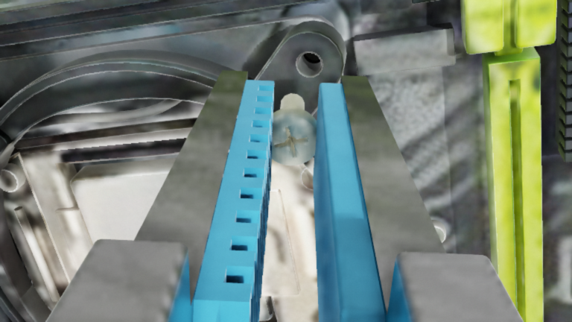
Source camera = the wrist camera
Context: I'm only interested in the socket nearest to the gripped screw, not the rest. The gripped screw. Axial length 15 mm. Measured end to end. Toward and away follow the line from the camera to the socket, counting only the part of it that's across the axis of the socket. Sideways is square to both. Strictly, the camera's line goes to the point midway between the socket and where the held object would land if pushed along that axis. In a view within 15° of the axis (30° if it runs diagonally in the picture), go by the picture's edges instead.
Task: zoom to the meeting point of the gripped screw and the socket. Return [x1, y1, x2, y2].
[210, 0, 370, 160]
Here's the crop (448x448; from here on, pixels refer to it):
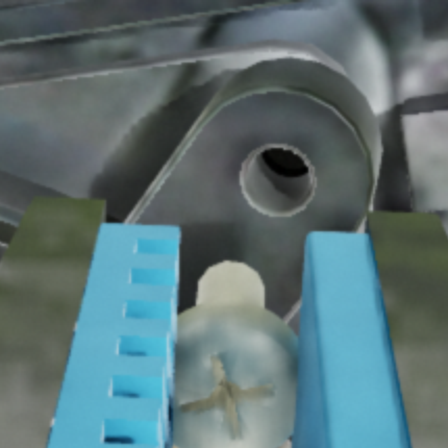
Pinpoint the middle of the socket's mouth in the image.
(278, 180)
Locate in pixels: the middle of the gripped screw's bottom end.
(230, 290)
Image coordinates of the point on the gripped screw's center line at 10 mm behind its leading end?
(228, 357)
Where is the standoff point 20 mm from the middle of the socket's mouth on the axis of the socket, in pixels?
(230, 299)
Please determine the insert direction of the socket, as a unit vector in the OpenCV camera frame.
[0.16, -0.45, 0.88]
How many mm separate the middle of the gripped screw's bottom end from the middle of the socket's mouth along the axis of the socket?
8.3 mm
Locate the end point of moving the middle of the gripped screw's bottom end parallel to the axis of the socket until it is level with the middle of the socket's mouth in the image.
(250, 242)
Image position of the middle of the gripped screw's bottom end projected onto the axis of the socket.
(260, 225)
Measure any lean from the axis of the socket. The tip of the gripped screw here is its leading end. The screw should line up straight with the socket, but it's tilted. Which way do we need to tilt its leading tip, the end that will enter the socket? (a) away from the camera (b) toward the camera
b
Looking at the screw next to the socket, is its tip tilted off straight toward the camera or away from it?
Its tip is tilted off away from the camera.
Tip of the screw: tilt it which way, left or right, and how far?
7.0° to the right
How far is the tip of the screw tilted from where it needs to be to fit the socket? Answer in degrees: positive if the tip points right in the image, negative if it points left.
-7.0°
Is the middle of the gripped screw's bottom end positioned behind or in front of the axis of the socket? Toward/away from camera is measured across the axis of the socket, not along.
behind
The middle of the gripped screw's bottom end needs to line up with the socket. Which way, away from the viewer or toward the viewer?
toward
